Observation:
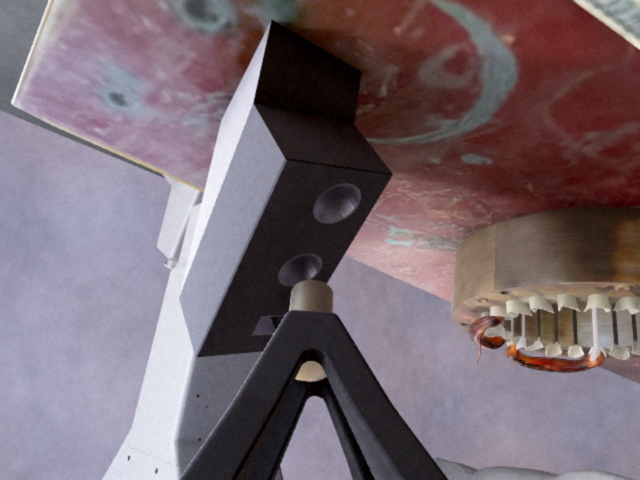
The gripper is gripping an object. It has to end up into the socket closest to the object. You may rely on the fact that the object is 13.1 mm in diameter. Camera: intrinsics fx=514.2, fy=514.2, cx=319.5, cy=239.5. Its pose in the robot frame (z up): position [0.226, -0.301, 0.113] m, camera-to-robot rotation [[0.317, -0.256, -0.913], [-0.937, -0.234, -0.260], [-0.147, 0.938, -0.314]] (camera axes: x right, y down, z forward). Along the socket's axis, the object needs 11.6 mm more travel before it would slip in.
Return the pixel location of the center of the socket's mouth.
(300, 270)
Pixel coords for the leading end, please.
(312, 293)
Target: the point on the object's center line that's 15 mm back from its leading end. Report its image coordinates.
(309, 333)
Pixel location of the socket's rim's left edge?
(281, 279)
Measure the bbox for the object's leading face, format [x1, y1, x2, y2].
[291, 279, 333, 306]
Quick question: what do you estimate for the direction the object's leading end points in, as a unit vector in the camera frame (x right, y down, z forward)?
[0.05, -0.70, 0.71]
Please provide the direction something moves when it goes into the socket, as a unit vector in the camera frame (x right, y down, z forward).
[-0.38, -0.69, 0.62]
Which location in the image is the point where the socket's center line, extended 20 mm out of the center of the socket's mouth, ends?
(323, 317)
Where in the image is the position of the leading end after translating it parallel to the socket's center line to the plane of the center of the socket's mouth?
(299, 266)
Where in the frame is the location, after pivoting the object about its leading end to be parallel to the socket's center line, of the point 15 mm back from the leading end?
(331, 331)
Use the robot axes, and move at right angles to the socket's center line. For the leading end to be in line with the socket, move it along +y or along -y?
-y
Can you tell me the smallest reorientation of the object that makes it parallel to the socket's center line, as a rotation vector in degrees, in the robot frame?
[22, 6, -12]
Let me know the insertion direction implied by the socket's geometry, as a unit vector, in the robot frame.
[-0.51, 0.36, -0.78]
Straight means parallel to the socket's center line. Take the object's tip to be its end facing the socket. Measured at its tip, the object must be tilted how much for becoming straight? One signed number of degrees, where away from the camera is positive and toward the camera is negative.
-10°
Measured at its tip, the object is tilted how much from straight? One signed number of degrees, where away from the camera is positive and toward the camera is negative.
+10°
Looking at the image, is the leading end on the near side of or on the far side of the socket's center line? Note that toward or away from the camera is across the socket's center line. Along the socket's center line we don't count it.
Near side
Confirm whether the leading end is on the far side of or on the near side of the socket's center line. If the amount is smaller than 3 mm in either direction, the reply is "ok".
ok
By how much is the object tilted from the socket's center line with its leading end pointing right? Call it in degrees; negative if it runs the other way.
24
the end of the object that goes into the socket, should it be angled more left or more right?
left
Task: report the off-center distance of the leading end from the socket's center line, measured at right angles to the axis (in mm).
2.1
